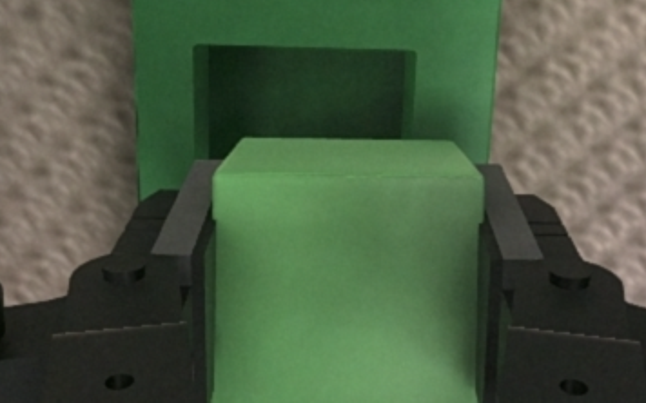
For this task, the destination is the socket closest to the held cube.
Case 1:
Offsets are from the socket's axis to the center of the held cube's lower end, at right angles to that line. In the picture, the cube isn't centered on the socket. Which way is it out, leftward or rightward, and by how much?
Rightward, 7.7 mm
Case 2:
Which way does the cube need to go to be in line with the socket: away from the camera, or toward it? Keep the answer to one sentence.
It needs to go toward the camera.
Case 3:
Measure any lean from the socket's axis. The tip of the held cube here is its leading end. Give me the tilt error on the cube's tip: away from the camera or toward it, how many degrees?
Away from the camera, 15°
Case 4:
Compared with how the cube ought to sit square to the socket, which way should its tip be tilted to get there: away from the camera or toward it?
Toward it
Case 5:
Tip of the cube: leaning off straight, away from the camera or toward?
Away
